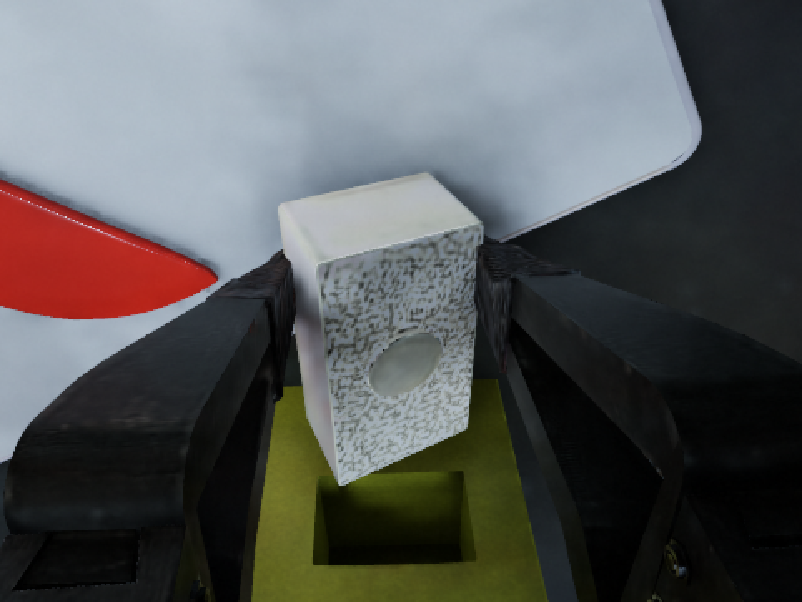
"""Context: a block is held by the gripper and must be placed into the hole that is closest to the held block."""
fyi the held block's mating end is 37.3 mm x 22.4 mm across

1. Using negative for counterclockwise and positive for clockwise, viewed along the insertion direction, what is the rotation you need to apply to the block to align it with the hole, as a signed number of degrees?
+25°
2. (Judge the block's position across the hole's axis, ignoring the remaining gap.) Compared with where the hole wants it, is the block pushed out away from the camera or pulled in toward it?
Pushed out
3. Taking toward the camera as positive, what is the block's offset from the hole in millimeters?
-20 mm
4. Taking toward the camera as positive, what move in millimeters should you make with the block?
20 mm
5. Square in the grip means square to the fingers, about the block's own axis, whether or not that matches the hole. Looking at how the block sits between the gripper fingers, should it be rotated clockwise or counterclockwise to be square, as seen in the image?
Clockwise
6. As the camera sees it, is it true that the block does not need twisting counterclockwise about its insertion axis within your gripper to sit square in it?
Yes
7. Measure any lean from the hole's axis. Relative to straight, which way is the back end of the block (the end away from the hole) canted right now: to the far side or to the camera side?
Camera side
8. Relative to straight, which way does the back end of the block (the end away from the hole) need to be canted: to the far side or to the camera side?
Far side
